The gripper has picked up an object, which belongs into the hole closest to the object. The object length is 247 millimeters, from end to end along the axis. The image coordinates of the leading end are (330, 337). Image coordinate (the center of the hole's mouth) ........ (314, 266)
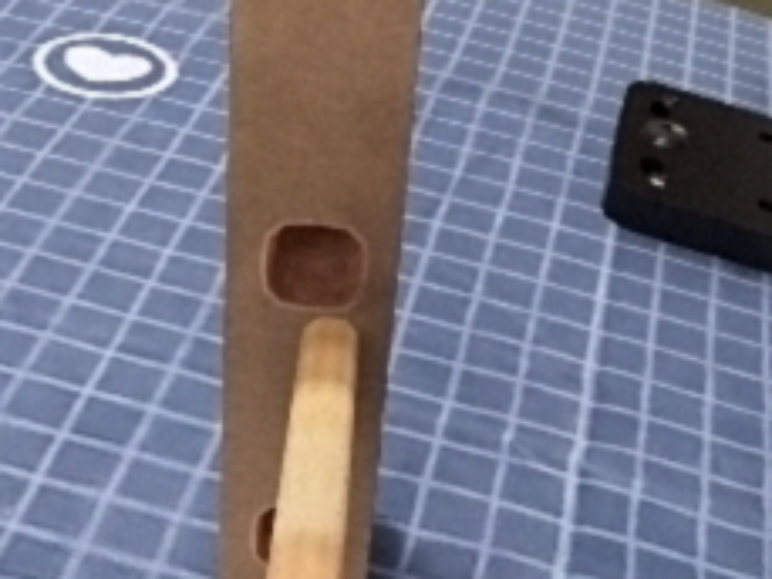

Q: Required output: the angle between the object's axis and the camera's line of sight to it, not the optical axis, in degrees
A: 23.5°
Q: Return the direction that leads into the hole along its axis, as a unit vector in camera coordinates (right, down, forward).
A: [0.11, -0.68, 0.72]
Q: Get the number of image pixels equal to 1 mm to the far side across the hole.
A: 6.4
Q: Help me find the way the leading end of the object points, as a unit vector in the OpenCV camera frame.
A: [0.09, -0.53, 0.84]
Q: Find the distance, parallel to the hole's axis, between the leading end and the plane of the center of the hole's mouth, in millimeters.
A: 16.2 mm
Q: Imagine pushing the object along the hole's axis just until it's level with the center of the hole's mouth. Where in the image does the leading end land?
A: (339, 267)
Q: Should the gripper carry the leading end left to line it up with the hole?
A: yes
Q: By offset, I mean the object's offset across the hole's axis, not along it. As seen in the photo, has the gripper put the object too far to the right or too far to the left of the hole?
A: It has put it too far to the right.
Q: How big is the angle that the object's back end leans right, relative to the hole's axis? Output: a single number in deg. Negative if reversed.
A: 0.3
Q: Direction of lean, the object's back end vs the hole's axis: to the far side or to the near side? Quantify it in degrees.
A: near side, 11.5°
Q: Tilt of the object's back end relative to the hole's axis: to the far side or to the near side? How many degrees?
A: near side, 11.5°
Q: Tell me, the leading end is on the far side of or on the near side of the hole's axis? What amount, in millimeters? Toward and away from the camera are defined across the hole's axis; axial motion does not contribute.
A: near side, 0.5 mm
